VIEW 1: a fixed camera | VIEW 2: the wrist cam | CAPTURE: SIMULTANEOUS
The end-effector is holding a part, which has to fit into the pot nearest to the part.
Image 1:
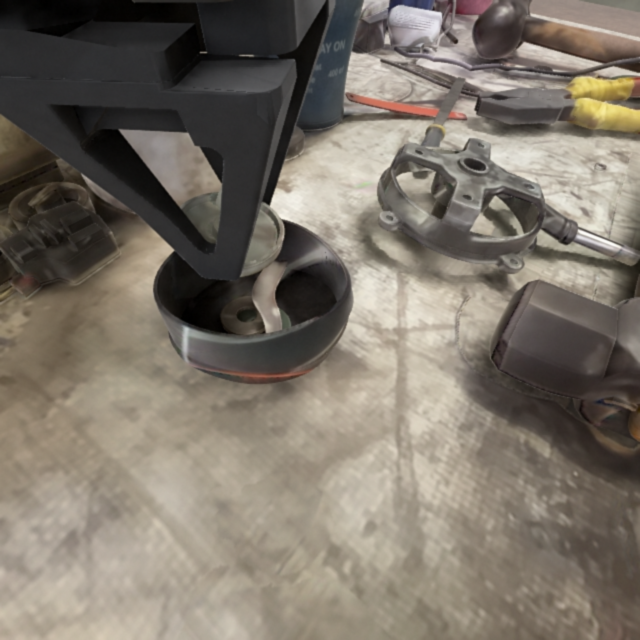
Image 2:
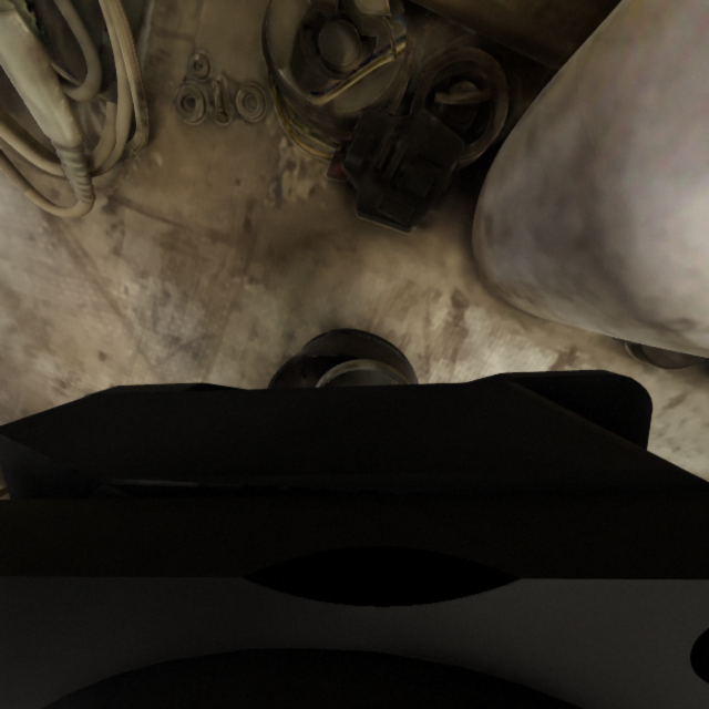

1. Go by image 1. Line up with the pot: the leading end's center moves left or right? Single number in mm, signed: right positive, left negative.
8

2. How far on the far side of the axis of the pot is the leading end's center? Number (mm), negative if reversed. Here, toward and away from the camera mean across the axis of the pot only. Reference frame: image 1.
16

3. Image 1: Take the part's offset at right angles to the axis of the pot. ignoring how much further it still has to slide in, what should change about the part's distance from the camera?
make it closer

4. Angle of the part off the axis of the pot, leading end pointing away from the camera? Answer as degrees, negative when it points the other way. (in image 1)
4.9

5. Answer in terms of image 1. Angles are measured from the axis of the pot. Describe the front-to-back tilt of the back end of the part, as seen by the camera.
Leaning toward the camera

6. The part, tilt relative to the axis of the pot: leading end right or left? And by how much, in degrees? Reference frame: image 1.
8.3 degrees left

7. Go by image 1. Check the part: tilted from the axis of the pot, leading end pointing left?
yes
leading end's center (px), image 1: [229, 237]
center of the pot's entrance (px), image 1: [254, 271]
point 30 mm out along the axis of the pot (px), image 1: [246, 205]
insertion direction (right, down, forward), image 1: [-0.04, 0.65, 0.76]
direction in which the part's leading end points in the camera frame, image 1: [-0.20, 0.60, 0.77]
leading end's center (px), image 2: [362, 406]
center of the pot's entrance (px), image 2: [336, 430]
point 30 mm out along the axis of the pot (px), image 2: [327, 473]
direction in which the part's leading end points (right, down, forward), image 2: [0.06, -0.39, 0.92]
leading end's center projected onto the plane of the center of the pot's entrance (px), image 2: [362, 401]
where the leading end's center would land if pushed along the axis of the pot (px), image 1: [230, 247]

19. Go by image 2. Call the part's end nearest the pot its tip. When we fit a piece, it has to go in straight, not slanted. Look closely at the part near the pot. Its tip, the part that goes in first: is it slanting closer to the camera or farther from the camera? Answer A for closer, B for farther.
A

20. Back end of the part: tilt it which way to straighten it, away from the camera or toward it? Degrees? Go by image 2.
Toward the camera, 9.6°

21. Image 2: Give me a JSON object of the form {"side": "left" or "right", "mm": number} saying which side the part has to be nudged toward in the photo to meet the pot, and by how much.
{"side": "left", "mm": 10}

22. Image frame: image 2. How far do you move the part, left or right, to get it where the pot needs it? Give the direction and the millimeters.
10 mm left

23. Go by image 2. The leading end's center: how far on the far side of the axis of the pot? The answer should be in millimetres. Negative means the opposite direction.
-15

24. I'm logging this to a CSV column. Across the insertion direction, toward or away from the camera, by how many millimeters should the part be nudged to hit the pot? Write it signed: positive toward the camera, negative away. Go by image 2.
-15
